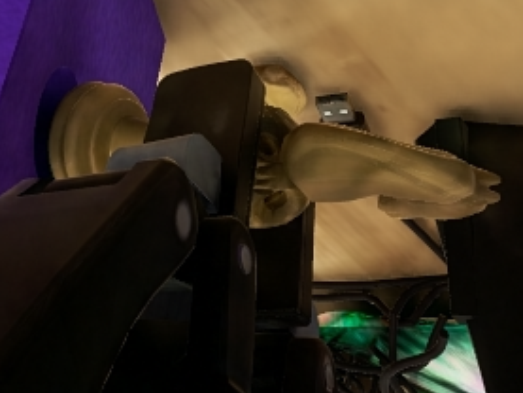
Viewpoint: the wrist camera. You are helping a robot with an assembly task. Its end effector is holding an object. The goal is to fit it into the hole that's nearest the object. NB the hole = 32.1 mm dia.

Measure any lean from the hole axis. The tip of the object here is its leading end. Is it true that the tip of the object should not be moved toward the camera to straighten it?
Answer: No
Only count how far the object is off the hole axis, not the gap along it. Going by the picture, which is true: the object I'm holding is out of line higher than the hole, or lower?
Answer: lower
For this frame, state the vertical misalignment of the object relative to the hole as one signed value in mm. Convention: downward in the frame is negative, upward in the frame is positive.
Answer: -3 mm
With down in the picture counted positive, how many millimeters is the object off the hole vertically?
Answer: 3 mm
